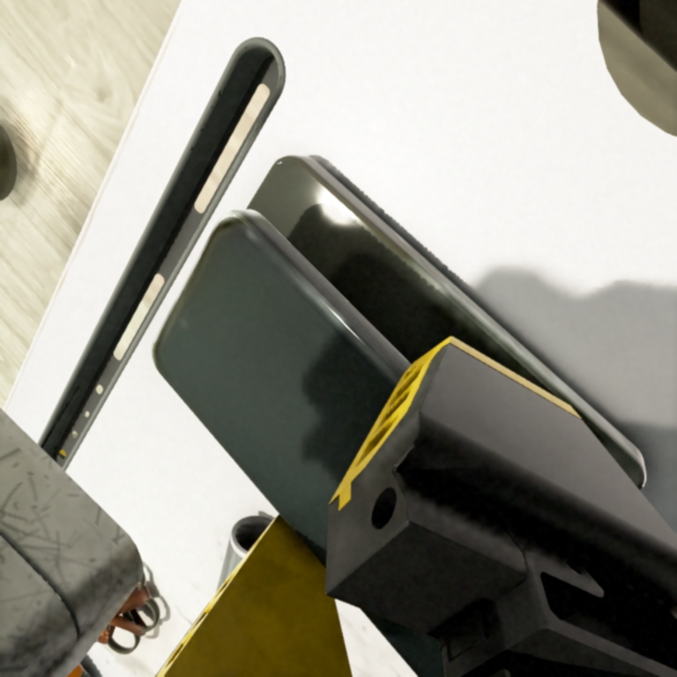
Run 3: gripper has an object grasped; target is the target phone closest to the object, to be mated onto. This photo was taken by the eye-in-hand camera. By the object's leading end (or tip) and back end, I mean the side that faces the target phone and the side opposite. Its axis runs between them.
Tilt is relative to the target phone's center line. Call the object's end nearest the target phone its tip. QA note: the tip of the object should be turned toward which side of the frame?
Left

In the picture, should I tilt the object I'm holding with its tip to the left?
Yes

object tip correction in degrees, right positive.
-5

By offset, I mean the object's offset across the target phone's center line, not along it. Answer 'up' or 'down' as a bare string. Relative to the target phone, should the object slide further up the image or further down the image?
up

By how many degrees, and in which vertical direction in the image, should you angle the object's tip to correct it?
2° up

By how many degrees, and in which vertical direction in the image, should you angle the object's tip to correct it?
2° up

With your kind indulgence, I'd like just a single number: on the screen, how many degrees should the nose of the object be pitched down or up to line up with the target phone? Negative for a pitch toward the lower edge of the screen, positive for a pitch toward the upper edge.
+2°
